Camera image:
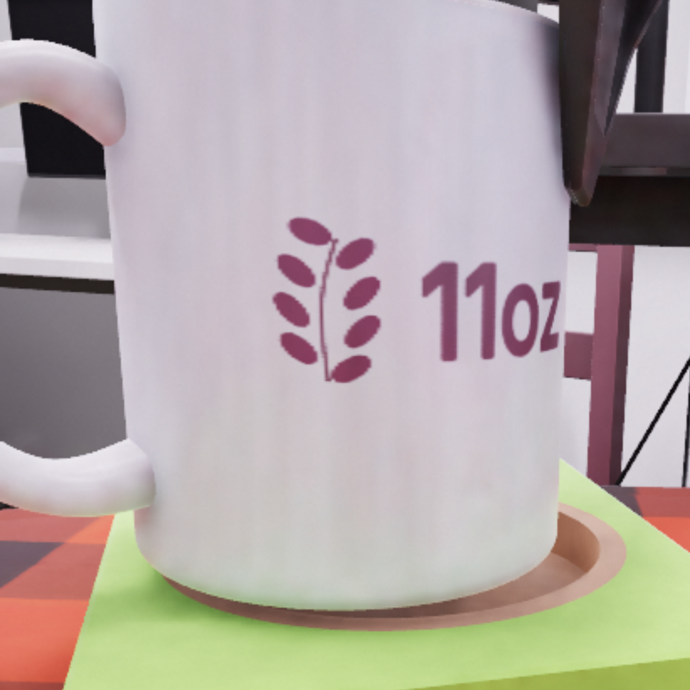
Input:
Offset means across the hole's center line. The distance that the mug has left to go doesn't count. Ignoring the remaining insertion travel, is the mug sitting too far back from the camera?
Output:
No.
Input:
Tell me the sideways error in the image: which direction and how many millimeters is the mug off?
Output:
Left, 9 mm
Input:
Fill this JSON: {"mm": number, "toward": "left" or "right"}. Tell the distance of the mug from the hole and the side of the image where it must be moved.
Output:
{"mm": 9, "toward": "right"}
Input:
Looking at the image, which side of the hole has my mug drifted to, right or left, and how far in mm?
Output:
Left, 9 mm
